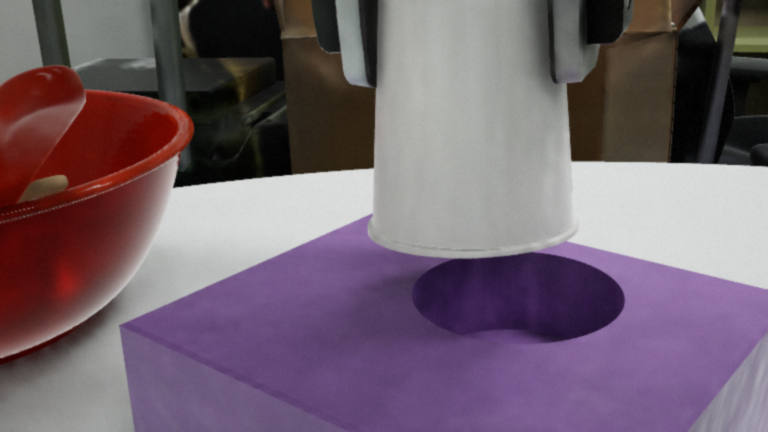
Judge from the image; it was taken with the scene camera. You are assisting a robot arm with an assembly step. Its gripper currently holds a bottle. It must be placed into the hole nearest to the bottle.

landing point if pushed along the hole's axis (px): (471, 294)
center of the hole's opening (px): (516, 292)
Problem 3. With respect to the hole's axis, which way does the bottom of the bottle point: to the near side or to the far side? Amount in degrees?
near side, 6 deg
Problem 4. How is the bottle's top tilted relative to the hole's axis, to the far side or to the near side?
far side
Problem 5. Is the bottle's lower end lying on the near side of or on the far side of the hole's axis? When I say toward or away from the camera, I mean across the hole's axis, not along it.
near side
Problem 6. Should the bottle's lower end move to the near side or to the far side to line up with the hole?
far side
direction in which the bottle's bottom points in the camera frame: [0.05, 0.97, 0.24]
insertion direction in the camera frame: [0.02, 0.94, 0.35]
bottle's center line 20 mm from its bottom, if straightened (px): (473, 143)
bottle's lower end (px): (472, 231)
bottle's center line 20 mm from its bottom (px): (470, 141)
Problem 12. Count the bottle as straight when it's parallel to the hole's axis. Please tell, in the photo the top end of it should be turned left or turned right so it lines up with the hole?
right
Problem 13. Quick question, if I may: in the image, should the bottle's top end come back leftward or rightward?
It should come back 2° rightward.
